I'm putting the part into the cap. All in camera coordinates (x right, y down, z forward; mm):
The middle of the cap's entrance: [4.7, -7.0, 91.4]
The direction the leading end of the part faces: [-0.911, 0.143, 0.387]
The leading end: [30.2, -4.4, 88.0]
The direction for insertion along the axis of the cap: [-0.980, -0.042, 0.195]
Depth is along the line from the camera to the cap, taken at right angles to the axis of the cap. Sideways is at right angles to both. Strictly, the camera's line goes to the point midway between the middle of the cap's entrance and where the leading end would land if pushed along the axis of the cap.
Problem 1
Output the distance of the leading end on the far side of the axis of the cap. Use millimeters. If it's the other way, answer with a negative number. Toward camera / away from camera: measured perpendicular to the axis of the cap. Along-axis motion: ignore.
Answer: 1.6

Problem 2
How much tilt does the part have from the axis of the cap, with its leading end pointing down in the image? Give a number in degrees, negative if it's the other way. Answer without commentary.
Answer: 11

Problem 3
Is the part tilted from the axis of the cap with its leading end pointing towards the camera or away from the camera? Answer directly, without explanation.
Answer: away

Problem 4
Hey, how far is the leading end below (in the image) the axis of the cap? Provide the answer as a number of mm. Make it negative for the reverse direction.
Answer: 1.6
